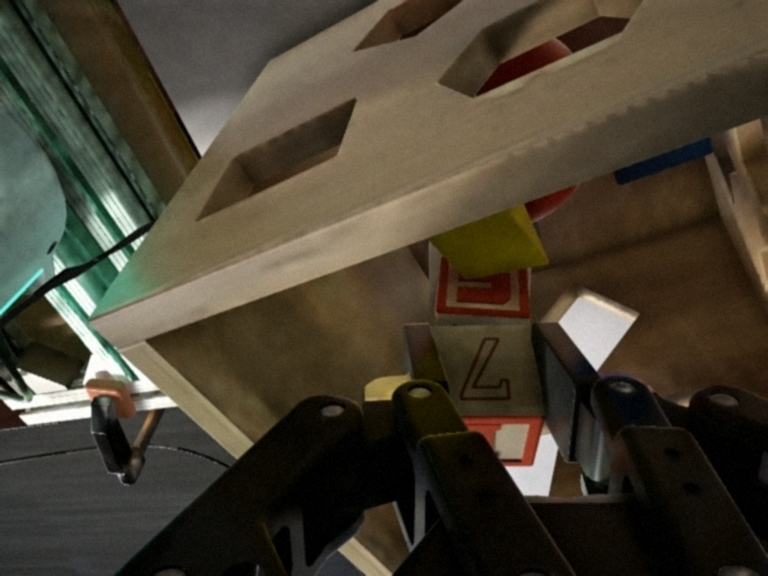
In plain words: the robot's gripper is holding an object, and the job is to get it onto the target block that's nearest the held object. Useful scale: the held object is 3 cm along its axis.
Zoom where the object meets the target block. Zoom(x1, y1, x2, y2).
zoom(360, 210, 610, 460)
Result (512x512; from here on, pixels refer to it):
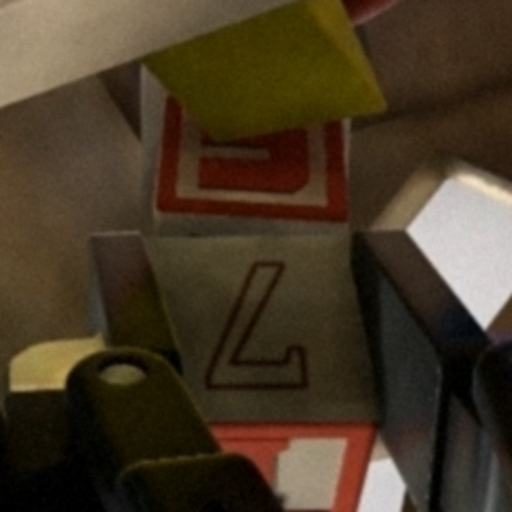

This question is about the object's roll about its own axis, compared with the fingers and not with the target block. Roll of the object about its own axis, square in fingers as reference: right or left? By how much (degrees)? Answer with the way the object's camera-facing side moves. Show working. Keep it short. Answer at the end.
Across its leading end, its midline runs from [140, 294] to [343, 292]
Square in the fingers, that would run from [140, 289] to [341, 297]
So it's rolled about 5° left
Answer: Left, 5°

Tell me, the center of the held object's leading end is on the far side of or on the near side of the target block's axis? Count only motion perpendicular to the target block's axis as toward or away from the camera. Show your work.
Leading end at [241, 293], target block at [245, 283]
Gap along the axis ≈ 11.4 mm
Pushed straight on, it lands at [242, 239]
Its miss has a component of 43.9 px to the near side
Scale that way ≈ 4.44 px/mm
Offset = 43.9 / 4.44 = 9.9 mm
Answer: Near side

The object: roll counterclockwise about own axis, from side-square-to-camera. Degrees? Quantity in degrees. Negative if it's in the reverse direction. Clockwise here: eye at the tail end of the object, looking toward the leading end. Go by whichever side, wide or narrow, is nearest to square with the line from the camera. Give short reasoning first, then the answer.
Across its leading end, its midline runs from [140, 294] to [343, 292]
Square to the camera, that would run from [140, 298] to [343, 287]
So it's rolled about 5° clockwise
Answer: -5

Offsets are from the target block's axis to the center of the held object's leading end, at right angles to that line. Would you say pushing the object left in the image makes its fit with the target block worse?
Yes

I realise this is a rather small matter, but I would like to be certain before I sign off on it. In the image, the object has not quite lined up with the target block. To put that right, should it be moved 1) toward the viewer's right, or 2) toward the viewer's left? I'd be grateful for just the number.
1

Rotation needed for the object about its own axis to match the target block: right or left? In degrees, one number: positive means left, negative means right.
-1

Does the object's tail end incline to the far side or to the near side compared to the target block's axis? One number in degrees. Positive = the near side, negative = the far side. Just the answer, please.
-9

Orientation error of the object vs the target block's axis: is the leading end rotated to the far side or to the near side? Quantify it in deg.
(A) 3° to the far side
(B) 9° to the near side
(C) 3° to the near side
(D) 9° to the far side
B

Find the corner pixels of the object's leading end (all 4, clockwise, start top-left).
[138, 233], [354, 231], [333, 346], [142, 347]

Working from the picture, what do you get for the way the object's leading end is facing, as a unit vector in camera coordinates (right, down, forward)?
[0.04, -0.76, 0.65]

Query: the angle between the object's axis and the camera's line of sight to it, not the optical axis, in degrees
56°

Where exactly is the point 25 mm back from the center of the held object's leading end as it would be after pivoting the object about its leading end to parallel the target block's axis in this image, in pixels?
[236, 428]
